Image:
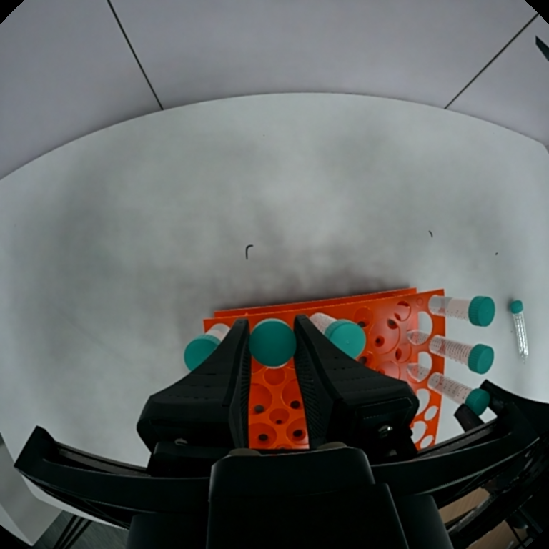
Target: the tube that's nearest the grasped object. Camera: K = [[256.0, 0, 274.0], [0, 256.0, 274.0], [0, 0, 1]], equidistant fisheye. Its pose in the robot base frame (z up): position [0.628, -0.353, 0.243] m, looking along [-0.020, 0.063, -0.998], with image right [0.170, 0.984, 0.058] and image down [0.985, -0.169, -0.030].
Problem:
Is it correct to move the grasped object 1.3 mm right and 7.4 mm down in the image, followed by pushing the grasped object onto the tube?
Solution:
No. Tilt the grasped object's back end 3.8° down in the image, pivoting on its leading end. Then make that move, and push it straight on.

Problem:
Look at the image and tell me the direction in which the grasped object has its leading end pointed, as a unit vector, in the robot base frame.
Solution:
[0.07, 0.01, -1.00]

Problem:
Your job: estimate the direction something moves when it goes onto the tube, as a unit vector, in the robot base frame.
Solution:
[0.00, 0.00, -1.00]

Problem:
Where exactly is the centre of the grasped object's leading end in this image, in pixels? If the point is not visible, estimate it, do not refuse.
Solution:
(272, 340)

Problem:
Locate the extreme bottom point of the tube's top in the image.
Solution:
(274, 368)

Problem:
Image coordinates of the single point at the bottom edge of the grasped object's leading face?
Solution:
(272, 362)

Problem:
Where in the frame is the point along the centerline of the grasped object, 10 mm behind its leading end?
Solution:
(272, 344)

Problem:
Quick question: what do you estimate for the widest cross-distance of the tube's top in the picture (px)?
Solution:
34 px

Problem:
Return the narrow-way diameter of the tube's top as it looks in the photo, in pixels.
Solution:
32 px

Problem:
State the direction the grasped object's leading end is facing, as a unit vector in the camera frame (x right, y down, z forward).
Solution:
[-0.04, 0.10, 0.99]

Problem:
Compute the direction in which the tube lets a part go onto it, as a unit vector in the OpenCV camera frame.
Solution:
[-0.06, 0.03, 1.00]

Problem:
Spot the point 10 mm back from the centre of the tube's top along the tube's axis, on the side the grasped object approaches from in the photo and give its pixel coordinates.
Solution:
(275, 358)

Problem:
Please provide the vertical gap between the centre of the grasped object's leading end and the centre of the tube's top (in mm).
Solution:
4.6 mm

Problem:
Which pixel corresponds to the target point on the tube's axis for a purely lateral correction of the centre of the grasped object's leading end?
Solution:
(274, 355)

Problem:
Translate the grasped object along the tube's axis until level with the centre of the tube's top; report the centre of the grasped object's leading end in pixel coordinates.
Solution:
(271, 338)

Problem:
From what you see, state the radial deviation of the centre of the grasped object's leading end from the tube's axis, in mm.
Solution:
7.5 mm
